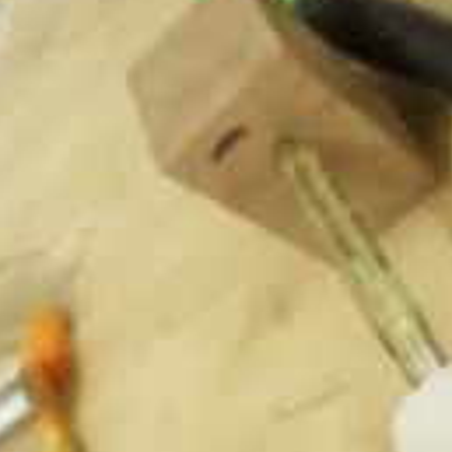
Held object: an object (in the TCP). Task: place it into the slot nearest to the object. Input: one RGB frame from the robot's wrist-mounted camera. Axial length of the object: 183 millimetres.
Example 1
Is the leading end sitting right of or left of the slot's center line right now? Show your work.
Leading end at (275, 137), slot at (226, 142)
Gap along the axis ≈ 3.5 mm
Pushed straight in, it lands at (270, 128)
Its miss has a component of 45.7 px right
Scale that way ≈ 4.71 px/mm
Offset = 45.7 / 4.71 = 9.7 mm
So: right
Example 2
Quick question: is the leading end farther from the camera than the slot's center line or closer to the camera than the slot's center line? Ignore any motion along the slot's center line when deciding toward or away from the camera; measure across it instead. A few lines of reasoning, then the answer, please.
Leading end at (275, 137), slot at (226, 142)
Gap along the axis ≈ 3.5 mm
Pushed straight in, it lands at (270, 128)
Its miss has a component of 8.4 px farther from the camera
Scale that way ≈ 3.33 px/mm
Offset = 8.4 / 3.33 = 2.5 mm
So: farther
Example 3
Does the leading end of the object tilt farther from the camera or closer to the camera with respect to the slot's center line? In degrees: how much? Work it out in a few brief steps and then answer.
Leading end at (275, 137)
50 mm back along its center line: (385, 304)
If it were straight, that would be at (358, 290)
The difference has a component of 30.1 px farther from the camera
At about 3.08 px/mm, that's 30.1 / 3.08 = 9.8 mm
Its rear end leans asin(9.8 / 50) = 11° that way, so its leading end points closer to the camera
So: closer, 11°
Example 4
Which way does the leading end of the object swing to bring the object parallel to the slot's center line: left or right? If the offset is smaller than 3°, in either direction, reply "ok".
right
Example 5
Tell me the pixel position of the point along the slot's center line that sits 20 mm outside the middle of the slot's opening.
(252, 197)
